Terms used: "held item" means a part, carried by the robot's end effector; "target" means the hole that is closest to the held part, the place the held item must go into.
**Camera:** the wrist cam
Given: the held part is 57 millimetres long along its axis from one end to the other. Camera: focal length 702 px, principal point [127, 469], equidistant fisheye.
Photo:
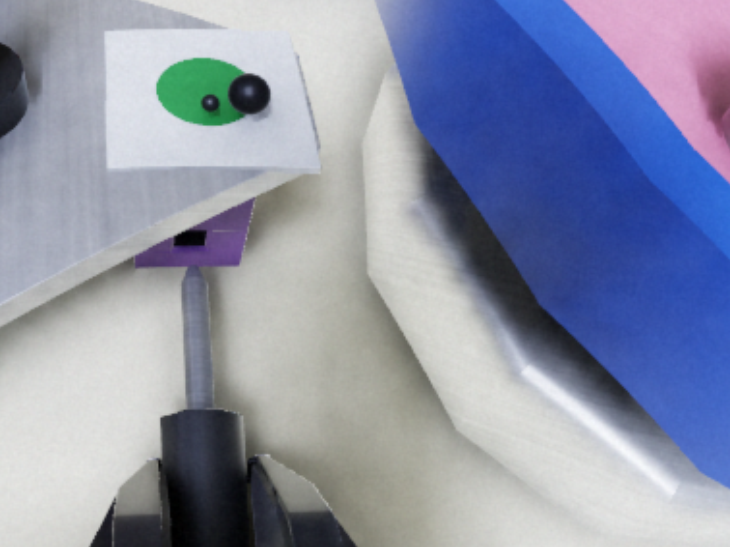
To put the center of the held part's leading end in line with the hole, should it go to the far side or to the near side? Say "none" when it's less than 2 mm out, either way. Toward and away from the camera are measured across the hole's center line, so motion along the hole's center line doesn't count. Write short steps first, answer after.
Leading end at [193, 266], hole at [190, 240]
Gap along the axis ≈ 8.4 mm
Pushed straight in, it lands at [190, 229]
Its miss has a component of 11.3 px to the near side
Scale that way ≈ 2.81 px/mm
Offset = 11.3 / 2.81 = 4.0 mm
Final answer: Far side
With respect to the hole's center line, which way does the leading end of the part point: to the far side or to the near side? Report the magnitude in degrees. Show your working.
Leading end at [193, 266]
30 mm back along its center line: [201, 423]
If it were straight, that would be at [202, 419]
The difference has a component of 3.7 px to the far side
At about 1.82 px/mm, that's 3.7 / 1.82 = 2.0 mm
Its tail end leans asin(2.0 / 30) = 4° that way, so its leading end points to the near side
Final answer: 4° to the near side
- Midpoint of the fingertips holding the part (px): [201, 487]
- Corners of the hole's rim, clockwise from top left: [174, 232], [206, 231], [205, 248], [174, 249]
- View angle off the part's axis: 63°
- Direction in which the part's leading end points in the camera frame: [-0.02, -0.98, 0.18]
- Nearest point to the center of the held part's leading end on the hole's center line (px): [193, 277]
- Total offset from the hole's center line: 4.0 mm
